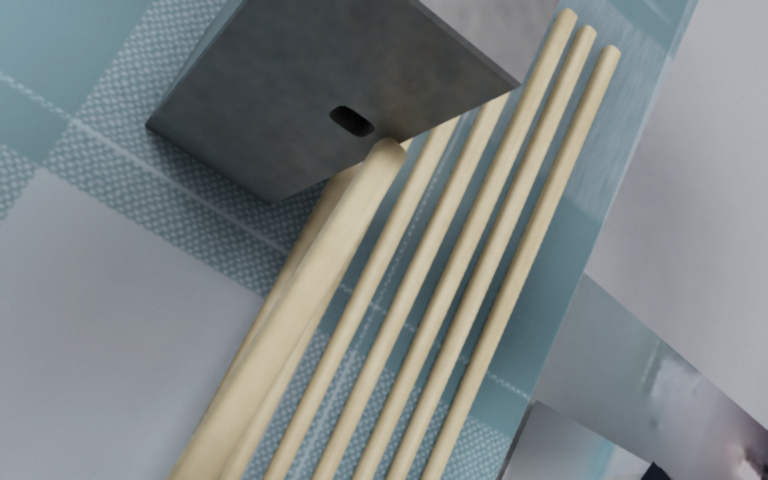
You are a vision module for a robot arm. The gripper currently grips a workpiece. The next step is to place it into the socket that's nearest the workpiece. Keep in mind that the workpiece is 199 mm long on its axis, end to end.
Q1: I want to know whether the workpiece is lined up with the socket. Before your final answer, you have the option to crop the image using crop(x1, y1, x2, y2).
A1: crop(250, 0, 550, 300)
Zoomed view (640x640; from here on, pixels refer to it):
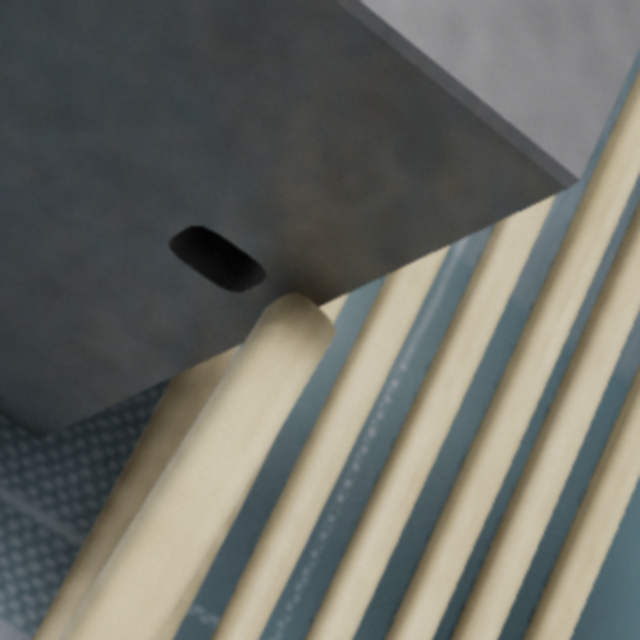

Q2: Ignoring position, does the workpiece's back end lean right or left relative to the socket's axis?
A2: Left

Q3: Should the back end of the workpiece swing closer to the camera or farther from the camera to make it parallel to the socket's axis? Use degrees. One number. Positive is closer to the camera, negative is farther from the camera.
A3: -15

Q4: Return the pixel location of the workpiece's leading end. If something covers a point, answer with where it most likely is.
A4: [302, 318]

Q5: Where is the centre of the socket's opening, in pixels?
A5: [217, 259]

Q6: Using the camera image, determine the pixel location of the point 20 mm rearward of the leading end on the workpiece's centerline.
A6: [201, 484]

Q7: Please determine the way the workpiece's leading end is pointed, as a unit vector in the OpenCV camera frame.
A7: [0.40, -0.72, 0.57]

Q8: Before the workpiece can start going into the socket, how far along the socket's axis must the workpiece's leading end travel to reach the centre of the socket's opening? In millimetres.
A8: 1.0 mm

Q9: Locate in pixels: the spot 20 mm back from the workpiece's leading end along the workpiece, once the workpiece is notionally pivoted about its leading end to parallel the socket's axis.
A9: [202, 517]

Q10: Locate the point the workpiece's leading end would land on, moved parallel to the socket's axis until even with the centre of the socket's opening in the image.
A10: [307, 309]
